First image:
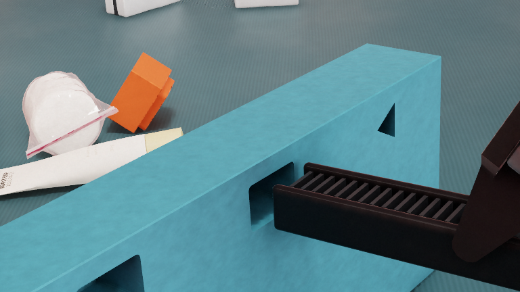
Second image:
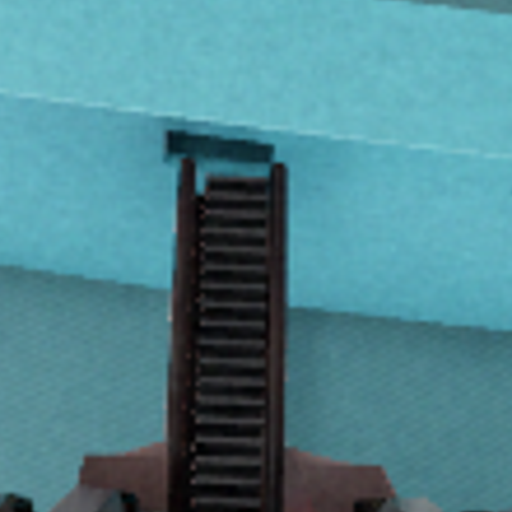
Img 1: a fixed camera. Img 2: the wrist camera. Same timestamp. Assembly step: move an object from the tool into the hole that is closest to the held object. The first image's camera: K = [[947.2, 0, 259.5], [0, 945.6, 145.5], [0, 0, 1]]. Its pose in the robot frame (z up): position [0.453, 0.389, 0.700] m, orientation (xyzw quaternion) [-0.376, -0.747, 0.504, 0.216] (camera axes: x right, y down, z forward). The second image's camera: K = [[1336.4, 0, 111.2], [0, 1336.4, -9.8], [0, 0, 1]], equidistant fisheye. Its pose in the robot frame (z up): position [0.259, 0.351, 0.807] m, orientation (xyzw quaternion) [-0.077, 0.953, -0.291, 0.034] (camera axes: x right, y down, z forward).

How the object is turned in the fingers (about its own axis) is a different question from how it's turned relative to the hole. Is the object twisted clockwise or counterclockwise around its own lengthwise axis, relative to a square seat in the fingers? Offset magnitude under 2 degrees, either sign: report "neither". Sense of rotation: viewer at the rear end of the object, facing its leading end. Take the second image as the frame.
neither
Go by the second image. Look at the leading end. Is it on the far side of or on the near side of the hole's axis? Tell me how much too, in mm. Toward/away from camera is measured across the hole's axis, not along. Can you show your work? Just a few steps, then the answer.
The second image: leading end at [231, 174], hole at [218, 154]
The first image: leading end at [290, 194], hole at [272, 196]
Let g be the gap along the axis, d the offset away from the second image's camera, and s the offset to the right in the second image
s ≈ 3.0 mm
In the second image it looks 3.3 mm out along the axis: 0.89 g + 0.46 d = 3.3
In the first image it looks -1.9 mm across the axis (down is positive): 0.84 d - 0.54 s = -1.9
Solving: g = 3.9 mm, d = -0.3 mm
Answer: 0.3 mm to the near side
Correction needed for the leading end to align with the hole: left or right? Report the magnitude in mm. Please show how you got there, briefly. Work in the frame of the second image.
Leading end at [231, 174], hole at [218, 154]
Gap along the axis ≈ 4.0 mm
Pushed straight in, it lands at [234, 156]
Its miss has a component of 15.7 px right
Scale that way ≈ 5.18 px/mm
Offset = 15.7 / 5.18 = 3.0 mm
Answer: 3.0 mm left
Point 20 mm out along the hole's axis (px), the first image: [329, 213]
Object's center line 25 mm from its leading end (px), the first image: [367, 212]
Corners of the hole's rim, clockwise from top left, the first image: [248, 187], [293, 160], [295, 204], [251, 233]
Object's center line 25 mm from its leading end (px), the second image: [228, 295]
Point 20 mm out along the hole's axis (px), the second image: [204, 249]
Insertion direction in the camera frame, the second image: [0.17, -0.82, 0.55]
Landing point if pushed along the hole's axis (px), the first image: [279, 191]
